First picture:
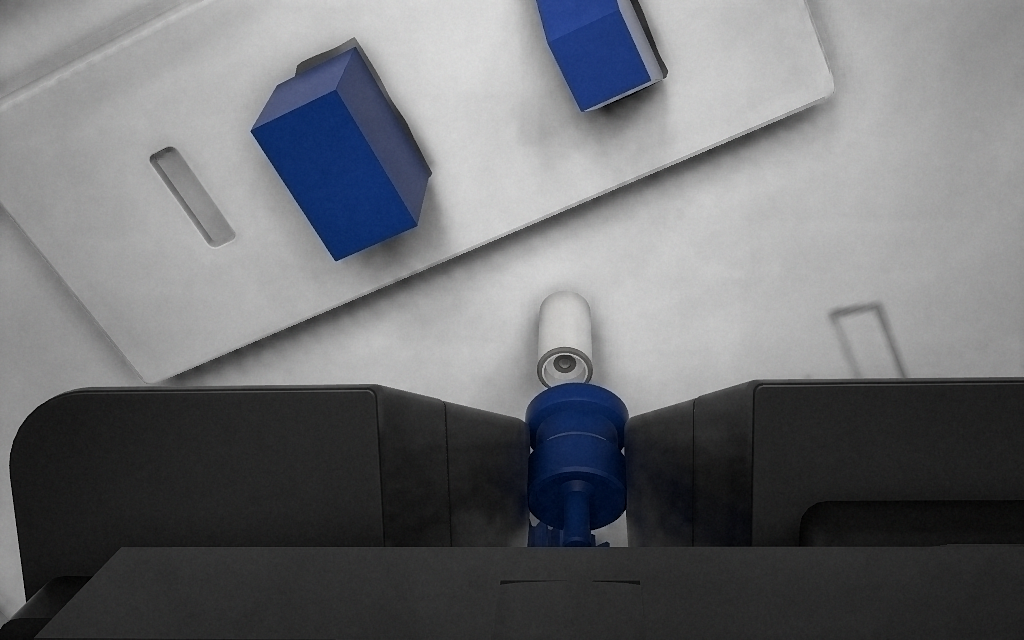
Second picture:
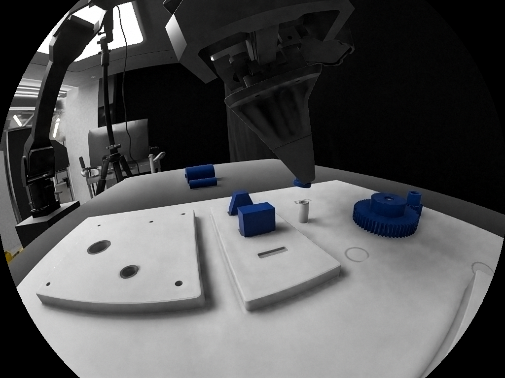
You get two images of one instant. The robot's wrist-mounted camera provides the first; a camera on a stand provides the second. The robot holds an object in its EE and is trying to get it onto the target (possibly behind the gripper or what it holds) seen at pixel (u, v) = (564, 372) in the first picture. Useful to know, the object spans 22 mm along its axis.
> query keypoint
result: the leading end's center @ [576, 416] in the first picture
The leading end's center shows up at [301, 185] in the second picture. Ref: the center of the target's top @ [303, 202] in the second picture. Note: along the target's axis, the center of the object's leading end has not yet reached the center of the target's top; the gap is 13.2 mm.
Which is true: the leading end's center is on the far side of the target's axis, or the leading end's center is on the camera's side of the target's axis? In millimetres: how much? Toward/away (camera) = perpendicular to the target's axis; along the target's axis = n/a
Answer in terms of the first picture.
1.6 mm to the camera's side

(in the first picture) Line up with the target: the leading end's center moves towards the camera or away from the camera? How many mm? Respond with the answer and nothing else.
1.6 mm away

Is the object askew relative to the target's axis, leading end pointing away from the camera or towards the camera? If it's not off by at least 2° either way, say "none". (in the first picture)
towards

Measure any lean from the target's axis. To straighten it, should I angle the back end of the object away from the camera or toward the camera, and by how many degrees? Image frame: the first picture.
Toward the camera, 10 degrees

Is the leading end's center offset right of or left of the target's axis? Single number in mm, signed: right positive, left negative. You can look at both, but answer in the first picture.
1.7
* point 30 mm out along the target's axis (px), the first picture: [564, 506]
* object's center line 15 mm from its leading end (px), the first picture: [576, 501]
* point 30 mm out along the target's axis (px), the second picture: [304, 164]
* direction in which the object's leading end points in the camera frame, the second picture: [-0.12, 0.95, 0.28]
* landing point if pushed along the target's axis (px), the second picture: [301, 201]
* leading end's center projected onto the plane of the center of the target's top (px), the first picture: [576, 363]

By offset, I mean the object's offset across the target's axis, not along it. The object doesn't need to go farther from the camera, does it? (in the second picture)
No, it doesn't.

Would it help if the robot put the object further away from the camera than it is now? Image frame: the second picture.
No
